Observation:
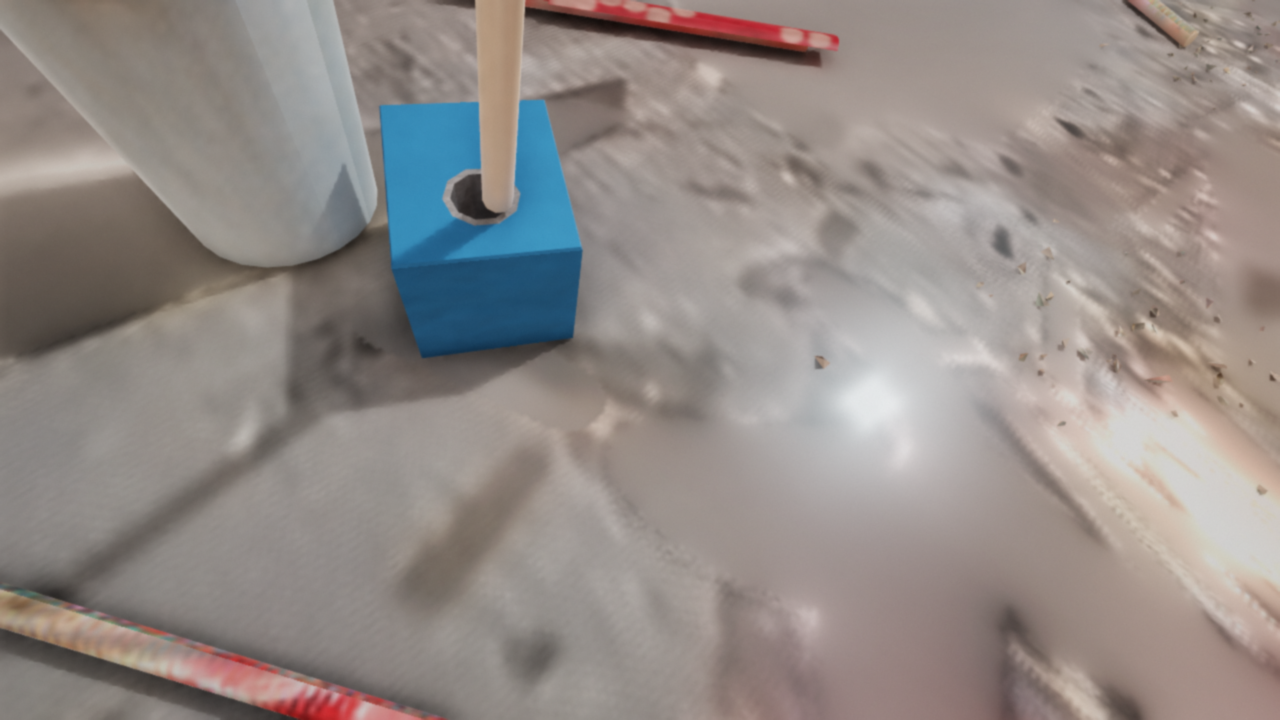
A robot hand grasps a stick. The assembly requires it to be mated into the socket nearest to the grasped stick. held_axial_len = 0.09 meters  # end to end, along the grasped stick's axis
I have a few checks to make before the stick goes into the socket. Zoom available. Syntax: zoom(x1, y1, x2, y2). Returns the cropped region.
zoom(360, 0, 640, 280)
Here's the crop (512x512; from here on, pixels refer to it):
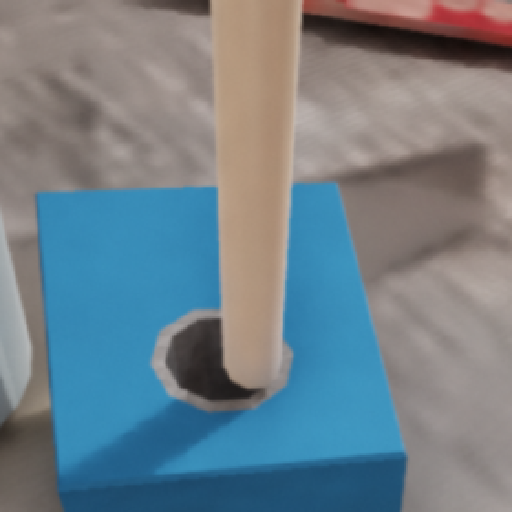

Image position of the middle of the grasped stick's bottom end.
(252, 366)

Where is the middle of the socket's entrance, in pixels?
(222, 358)

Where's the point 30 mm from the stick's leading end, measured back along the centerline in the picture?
(255, 117)

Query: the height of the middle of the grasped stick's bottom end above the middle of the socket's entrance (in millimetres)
1.7 mm

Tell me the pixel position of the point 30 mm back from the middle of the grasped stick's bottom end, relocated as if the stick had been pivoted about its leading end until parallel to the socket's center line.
(227, 34)

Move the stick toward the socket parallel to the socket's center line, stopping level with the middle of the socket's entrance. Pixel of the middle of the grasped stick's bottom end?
(253, 380)

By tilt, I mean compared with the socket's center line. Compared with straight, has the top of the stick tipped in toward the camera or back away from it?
It has tipped 13 degrees in toward the camera.

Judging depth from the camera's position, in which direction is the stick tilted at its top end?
Toward the camera's position

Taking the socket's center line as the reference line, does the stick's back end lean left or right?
right

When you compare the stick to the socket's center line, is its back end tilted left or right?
right

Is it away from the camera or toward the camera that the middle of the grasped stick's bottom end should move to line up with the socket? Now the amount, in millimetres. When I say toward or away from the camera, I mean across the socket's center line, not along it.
away, 2.8 mm

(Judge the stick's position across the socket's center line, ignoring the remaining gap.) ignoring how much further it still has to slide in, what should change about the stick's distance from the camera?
make it farther

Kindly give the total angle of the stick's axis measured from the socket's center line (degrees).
13°

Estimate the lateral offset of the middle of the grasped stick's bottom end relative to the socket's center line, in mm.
3.7 mm
